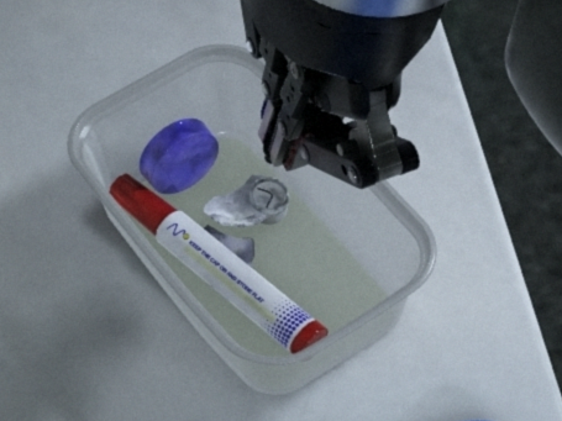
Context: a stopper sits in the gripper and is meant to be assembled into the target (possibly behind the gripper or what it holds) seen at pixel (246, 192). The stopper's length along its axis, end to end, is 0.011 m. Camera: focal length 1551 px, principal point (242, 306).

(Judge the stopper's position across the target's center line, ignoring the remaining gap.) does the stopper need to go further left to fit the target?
yes
